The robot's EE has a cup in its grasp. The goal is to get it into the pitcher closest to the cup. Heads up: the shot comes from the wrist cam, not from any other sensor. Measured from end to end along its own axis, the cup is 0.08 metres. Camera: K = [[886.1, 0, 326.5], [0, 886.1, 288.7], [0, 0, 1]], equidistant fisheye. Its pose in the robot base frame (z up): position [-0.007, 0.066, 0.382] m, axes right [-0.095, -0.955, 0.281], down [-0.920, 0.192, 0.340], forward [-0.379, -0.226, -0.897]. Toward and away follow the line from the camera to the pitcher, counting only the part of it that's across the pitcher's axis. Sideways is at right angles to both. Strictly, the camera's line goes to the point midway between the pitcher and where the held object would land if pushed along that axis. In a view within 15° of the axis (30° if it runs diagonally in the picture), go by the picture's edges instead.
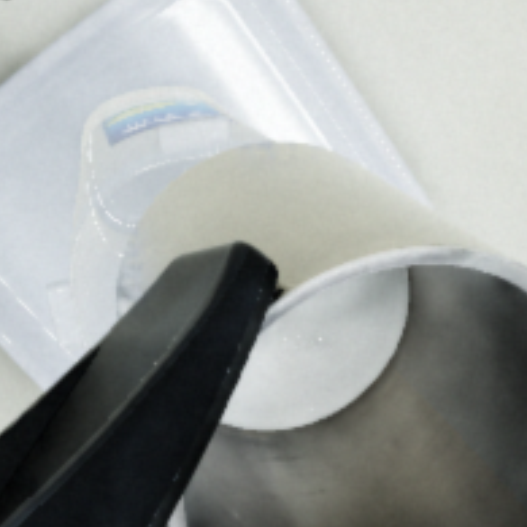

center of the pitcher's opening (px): (225, 295)
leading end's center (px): (272, 295)
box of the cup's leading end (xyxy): [115, 140, 416, 433]
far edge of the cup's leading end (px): (336, 410)
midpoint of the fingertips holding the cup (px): (409, 412)
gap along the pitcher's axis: 29.4 mm
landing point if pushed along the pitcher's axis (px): (246, 254)
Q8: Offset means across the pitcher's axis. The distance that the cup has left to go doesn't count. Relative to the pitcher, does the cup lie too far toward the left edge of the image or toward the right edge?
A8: It lies too far toward the right edge.
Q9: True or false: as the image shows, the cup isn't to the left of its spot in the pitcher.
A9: True
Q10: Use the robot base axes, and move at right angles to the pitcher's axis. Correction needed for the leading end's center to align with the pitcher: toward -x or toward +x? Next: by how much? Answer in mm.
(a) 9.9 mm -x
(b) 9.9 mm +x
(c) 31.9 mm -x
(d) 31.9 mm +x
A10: a
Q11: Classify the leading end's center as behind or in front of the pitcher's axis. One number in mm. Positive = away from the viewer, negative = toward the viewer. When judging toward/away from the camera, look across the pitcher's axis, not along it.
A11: -6.9
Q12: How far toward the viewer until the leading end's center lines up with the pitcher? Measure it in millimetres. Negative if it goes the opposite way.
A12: -6.9
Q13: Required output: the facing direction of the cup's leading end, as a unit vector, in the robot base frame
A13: [-0.01, 0.02, -1.00]
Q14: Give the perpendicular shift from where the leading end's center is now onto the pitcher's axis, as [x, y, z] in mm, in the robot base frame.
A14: [-9.9, 6.8, 0.0]
